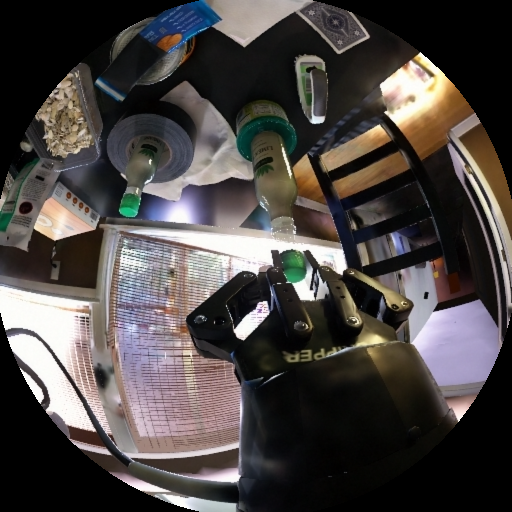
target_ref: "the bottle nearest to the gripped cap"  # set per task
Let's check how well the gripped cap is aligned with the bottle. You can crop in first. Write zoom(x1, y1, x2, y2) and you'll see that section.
zoom(220, 210, 320, 310)
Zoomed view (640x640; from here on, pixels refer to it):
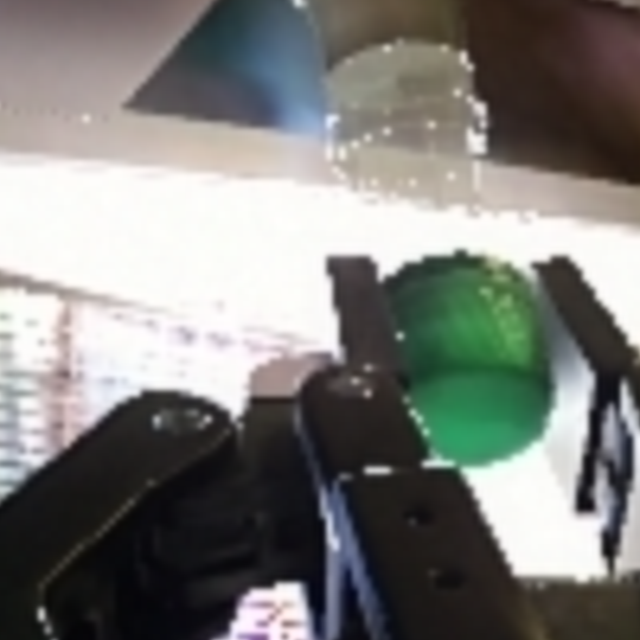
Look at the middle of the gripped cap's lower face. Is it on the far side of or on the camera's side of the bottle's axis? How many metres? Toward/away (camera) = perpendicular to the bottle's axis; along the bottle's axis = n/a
Unclear from this view: somewhere between 0.0100 m to the camera's side and 0.0030 m to the far side. I'd look again from closer, or from another side.
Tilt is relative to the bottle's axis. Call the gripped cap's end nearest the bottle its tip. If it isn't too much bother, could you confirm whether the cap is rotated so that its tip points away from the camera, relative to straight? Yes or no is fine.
Yes
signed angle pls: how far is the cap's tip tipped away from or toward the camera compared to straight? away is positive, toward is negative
+24°
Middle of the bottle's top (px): [423, 251]
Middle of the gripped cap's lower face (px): [450, 307]
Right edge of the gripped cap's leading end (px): [536, 295]
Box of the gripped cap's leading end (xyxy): [364, 249, 535, 359]
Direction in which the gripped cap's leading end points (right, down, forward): [0.00, -0.76, 0.65]
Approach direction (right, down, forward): [-0.08, -0.95, 0.29]
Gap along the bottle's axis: 0.0096 m
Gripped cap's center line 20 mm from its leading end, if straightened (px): [468, 442]
